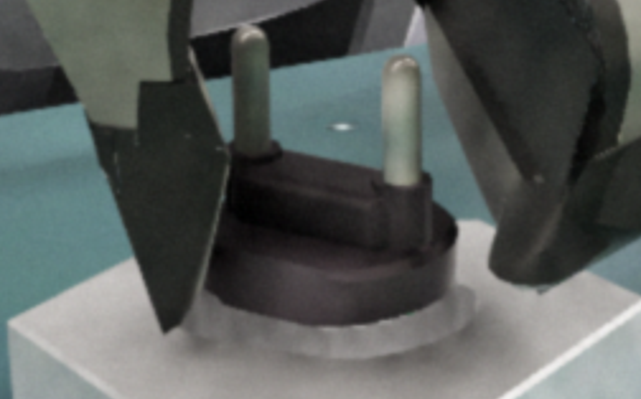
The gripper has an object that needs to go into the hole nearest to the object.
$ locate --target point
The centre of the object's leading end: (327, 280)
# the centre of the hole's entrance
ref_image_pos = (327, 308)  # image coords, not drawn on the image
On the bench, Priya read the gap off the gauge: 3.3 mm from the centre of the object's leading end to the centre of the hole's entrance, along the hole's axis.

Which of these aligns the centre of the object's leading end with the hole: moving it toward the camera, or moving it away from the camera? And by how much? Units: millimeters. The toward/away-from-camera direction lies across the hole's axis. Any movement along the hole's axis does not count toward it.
0.0 mm

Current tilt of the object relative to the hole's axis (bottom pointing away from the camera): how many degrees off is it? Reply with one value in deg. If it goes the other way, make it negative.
5

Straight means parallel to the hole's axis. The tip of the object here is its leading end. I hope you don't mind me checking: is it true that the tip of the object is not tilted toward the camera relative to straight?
Yes

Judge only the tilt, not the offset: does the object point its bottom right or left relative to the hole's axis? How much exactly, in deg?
left, 1 degree
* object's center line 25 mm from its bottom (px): (324, 67)
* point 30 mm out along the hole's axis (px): (315, 45)
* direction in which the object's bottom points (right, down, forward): [0.01, 0.92, 0.40]
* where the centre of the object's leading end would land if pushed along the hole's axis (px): (329, 308)
